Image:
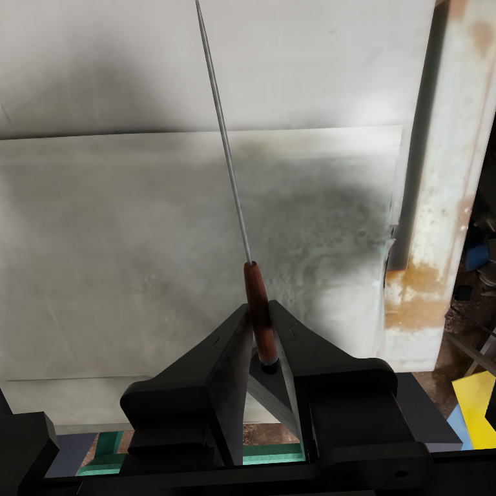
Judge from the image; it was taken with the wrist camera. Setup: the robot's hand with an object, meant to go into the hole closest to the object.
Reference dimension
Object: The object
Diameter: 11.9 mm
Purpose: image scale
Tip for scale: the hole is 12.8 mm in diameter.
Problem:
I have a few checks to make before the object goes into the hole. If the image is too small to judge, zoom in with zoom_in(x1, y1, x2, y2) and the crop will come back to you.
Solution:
zoom_in(220, 290, 320, 390)
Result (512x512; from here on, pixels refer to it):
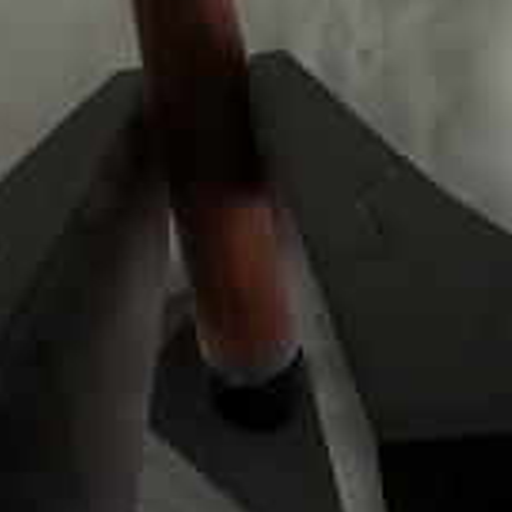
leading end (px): (252, 346)
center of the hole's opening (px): (255, 376)
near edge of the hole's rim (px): (249, 431)
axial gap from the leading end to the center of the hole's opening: 5.6 mm
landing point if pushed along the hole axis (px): (250, 363)
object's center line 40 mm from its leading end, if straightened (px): (270, 194)

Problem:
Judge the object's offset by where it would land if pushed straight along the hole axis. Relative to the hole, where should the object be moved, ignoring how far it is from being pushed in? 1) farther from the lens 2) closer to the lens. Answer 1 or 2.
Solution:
2

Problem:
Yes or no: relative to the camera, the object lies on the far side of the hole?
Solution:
Yes

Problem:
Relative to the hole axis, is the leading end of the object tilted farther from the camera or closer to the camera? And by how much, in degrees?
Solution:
closer, 15°

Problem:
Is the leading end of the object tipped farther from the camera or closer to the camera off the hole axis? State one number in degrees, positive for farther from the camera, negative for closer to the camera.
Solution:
-15
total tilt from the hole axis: 19°
